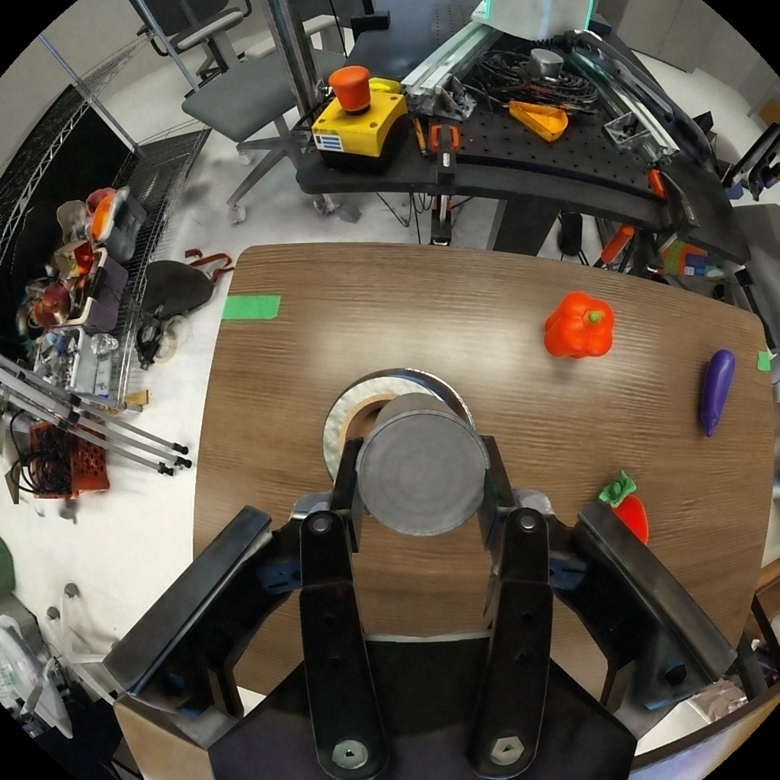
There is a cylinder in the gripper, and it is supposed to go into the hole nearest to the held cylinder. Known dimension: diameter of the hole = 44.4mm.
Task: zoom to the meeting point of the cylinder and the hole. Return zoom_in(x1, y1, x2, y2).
zoom_in(310, 310, 530, 530)
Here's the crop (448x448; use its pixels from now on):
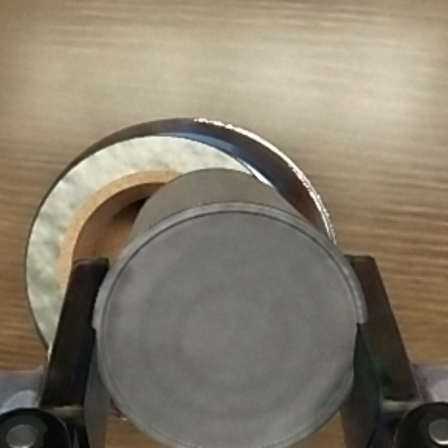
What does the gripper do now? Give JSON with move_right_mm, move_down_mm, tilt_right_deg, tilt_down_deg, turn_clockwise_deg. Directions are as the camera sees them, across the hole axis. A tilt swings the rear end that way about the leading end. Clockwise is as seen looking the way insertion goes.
{"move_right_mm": -14.8, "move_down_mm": 3.0, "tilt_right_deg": -3, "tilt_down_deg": -14, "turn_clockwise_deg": 0}
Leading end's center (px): [216, 255]
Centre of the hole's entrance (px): [157, 269]
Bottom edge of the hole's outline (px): [157, 357]
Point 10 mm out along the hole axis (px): [153, 268]
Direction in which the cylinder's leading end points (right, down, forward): [0.04, -0.07, 1.00]
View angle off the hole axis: 6°
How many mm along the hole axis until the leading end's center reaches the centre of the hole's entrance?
Unclear from nearly end-on: probably 0 to 17 mm. A side view would settle it.
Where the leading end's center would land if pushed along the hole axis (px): [216, 257]
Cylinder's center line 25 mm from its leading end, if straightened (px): [214, 250]
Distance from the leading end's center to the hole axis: 15.1 mm
